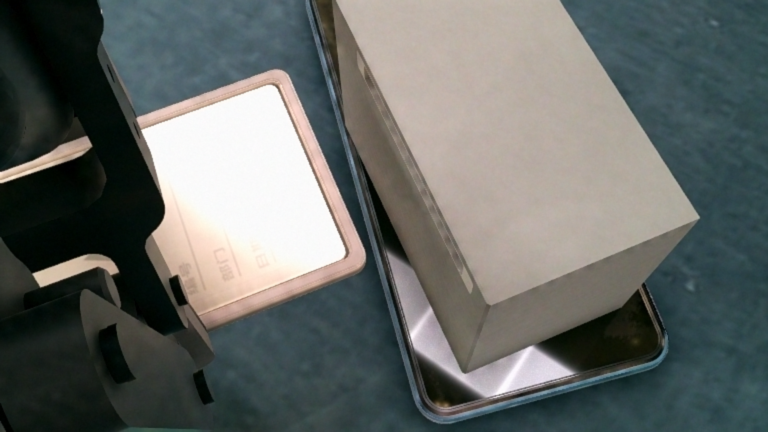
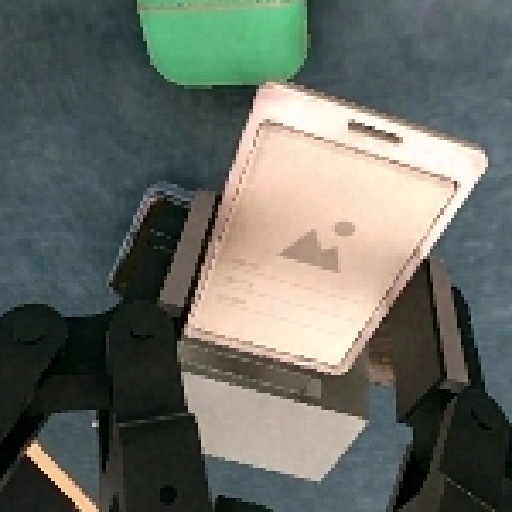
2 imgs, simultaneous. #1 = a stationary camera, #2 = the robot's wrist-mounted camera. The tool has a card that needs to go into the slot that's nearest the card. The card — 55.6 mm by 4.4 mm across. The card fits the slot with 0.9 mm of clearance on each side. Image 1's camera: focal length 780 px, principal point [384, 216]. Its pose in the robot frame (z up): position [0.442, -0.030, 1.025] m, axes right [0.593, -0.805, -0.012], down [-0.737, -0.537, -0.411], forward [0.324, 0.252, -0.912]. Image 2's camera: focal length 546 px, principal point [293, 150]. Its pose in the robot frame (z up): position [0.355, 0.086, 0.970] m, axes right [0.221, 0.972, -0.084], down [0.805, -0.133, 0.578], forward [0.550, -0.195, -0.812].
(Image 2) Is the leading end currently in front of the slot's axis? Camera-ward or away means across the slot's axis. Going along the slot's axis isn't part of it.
yes
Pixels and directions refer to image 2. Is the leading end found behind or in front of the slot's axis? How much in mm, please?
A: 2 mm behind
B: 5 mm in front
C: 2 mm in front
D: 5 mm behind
C
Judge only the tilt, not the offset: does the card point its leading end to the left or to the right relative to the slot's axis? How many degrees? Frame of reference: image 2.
0.2° left
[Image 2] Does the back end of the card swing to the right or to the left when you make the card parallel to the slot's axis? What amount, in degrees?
0.2° left
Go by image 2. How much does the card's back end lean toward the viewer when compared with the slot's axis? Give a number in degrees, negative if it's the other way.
-0.8
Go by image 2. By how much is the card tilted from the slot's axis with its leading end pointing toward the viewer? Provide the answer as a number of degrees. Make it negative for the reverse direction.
0.8
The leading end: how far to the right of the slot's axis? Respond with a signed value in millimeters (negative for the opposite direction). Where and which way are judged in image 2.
8
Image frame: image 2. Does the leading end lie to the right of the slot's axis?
yes
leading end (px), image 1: [325, 161]
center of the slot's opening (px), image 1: [410, 165]
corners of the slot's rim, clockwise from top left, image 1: [363, 64], [463, 266], [461, 276], [364, 78]
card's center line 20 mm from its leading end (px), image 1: [243, 192]
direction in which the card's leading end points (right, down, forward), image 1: [0.92, -0.36, 0.13]
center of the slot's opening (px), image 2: [229, 364]
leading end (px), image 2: [261, 350]
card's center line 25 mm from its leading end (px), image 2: [285, 302]
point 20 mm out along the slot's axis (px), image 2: [244, 331]
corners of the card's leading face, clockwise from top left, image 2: [182, 323], [340, 365], [340, 377], [178, 334]
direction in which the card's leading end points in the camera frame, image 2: [-0.31, 0.77, 0.56]
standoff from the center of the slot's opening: 18 mm
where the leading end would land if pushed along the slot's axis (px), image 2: [247, 380]
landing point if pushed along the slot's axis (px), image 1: [399, 134]
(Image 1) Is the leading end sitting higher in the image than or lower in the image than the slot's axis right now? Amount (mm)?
8 mm higher
